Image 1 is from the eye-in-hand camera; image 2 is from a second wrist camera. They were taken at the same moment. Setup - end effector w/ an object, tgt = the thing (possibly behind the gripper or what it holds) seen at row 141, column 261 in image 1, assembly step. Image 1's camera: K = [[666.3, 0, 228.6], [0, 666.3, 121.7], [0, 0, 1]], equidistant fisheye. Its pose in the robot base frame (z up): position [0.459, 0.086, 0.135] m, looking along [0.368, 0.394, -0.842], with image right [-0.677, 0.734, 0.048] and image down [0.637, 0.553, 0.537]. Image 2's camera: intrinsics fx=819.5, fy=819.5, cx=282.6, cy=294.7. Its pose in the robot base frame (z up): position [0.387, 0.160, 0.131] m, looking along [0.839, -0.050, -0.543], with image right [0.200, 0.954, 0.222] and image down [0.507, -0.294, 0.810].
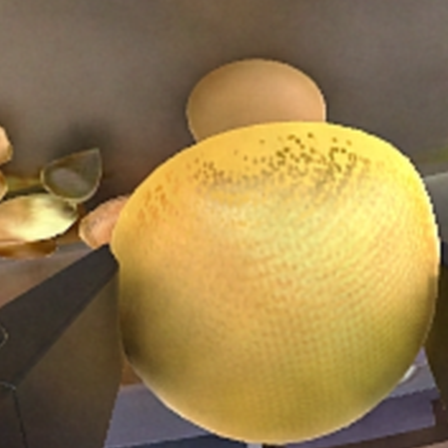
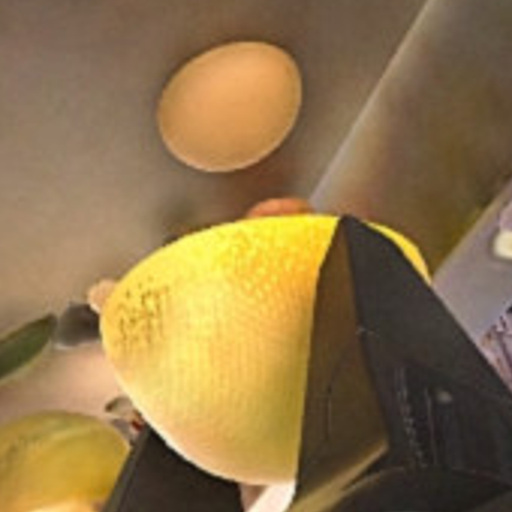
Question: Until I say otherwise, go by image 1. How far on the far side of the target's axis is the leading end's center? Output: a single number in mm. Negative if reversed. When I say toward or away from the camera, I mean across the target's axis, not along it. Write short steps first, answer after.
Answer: Image 1: leading end at (280,266), target at (261,141)
Image 2: leading end at (272,308), target at (239,143)
Let g be the gap along the axis, d the offset away from image 1's camera, and s the offset to the right in image 1
s ≈ -0.1 mm
In image 1 it looks 21.6 mm out along the axis: 0.57 g + 0.82 d = 21.6
In image 2 it looks -2.1 mm across the axis (right is positive): 0.82 d + 0.57 s = -2.1
Solving: g = 41.5 mm, d = -2.5 mm
=> -2.5

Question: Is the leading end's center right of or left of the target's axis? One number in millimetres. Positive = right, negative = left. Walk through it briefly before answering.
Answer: Leading end at (280,266), target at (261,141)
Gap along the axis ≈ 41.6 mm
Pushed straight on, it lands at (259,132)
Its miss has a component of 0.6 px left
Scale that way ≈ 4.51 px/mm
Offset = 0.6 / 4.51 = 0.1 mm
=> -0.1

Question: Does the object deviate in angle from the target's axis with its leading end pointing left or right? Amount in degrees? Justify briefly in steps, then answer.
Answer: Leading end at (280,266)
30 mm back along its center line: (292,419)
If it were straight, that would be at (301,414)
The difference has a component of 10.5 px left
At about 7.11 px/mm, that's 10.5 / 7.11 = 1.5 mm
Its rear end leans asin(1.5 / 30) = 3° that way, so its leading end points right
=> 3° right

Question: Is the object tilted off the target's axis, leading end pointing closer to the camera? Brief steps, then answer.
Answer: If it were straight, the object would be seen about 45° from end-on
It's seen about 48° from end-on
Its rear end leans 48 - 45 = 3° farther from the camera, so its leading end points closer to the camera
=> yes

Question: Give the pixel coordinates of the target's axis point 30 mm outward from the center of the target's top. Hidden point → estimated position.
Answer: (275,231)

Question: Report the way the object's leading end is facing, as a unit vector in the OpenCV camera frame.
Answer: [-0.01, -0.58, 0.81]

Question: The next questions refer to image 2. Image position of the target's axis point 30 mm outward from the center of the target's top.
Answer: (270,258)

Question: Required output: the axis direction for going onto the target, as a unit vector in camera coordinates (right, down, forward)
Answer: [-0.22, -0.81, 0.54]

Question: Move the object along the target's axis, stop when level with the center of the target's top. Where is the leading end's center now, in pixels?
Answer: (228,142)
